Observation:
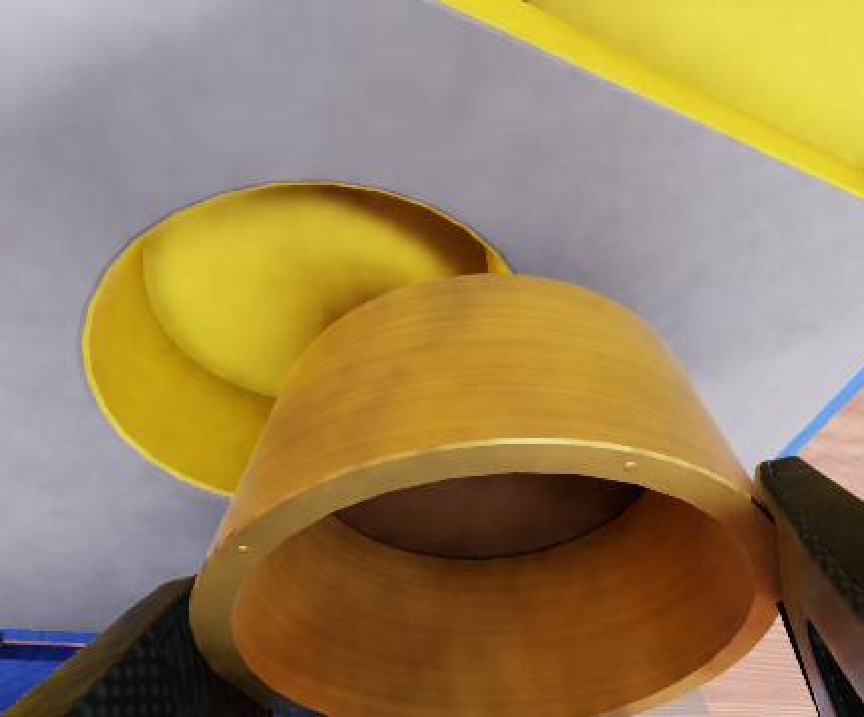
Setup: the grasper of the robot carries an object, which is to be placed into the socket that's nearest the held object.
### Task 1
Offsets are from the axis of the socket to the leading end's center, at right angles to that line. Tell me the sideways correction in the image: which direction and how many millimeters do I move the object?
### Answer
Left, 19.6 mm

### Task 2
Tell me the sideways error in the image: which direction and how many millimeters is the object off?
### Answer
Right, 19.6 mm

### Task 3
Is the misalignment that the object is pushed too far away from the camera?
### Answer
No

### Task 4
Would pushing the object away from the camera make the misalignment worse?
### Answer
No

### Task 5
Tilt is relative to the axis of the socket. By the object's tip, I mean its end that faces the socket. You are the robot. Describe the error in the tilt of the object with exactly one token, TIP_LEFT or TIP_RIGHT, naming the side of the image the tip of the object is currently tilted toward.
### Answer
TIP_RIGHT

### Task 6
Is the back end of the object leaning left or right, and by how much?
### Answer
Left, 6.5°

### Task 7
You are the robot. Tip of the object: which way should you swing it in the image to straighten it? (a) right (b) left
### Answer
b
